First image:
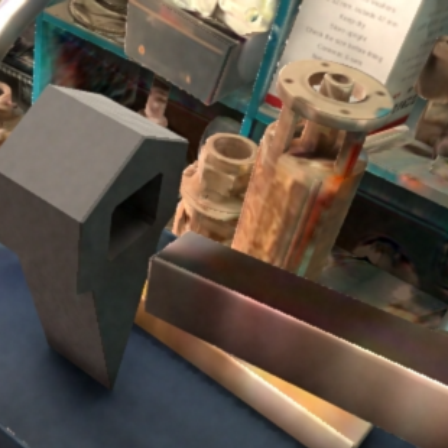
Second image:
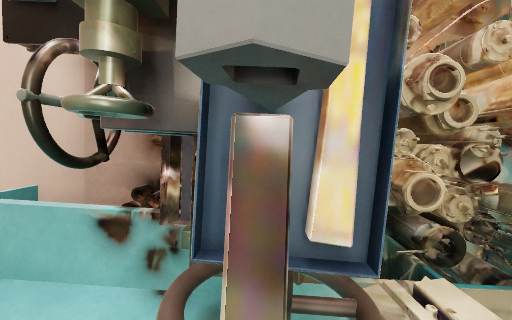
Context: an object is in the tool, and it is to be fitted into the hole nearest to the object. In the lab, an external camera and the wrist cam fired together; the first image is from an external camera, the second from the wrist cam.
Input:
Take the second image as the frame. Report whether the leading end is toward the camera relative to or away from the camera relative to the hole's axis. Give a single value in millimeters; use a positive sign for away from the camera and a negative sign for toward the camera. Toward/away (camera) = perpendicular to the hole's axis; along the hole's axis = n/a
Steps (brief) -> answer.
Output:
The second image: leading end at (260,118), hole at (262,76)
The first image: leading end at (163,269), hole at (135,217)
Let g be the gap along the axis, d the offset away from the second image's camera, and s the offset to the right in the second image
s ≈ 0.2 mm
In the second image it looks 11.8 mm out along the axis: 0.97 g + 0.25 d = 11.8
In the first image it looks 6.7 mm across the axis (down is positive): 0.75 d - 0.66 s = 6.7
Solving: g = 9.8 mm, d = 9.1 mm
Answer: 9.1
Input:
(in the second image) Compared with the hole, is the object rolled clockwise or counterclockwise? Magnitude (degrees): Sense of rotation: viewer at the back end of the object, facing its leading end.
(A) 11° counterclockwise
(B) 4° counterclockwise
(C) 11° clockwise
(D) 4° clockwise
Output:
C
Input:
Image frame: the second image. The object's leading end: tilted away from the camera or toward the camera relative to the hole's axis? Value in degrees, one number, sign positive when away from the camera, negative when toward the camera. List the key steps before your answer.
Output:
If it were straight, the object would be seen about 85° from end-on
It's seen about 76° from end-on
Its back end leans 85 - 76 = 9° toward the camera, so its leading end points away from the camera
Answer: 9
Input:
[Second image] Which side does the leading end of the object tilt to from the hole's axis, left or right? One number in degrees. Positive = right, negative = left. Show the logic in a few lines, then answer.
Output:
Leading end at (260,118)
50 mm back along its center line: (251,293)
If it were straight, that would be at (249,280)
The difference has a component of 2.9 px right
At about 3.37 px/mm, that's 2.9 / 3.37 = 0.9 mm
Its back end leans asin(0.9 / 50) = 1° that way, so its leading end points left
Answer: -1
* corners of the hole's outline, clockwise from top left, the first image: (112,209), (163,169), (154,224), (106,264)
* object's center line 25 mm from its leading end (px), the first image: (263,314)
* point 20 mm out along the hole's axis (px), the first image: (210,262)
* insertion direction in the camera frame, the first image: [-0.79, -0.51, 0.35]
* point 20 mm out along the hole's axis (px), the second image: (257,154)
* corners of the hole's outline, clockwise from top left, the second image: (220,64), (300,68), (296,85), (234,82)
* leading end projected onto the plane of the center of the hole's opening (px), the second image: (262,84)
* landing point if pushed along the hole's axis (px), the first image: (129,248)
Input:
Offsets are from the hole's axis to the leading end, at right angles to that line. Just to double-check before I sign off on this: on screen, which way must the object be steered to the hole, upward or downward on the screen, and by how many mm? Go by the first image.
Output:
Upward, 6.6 mm
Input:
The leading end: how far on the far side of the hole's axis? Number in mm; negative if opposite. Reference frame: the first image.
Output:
6.3
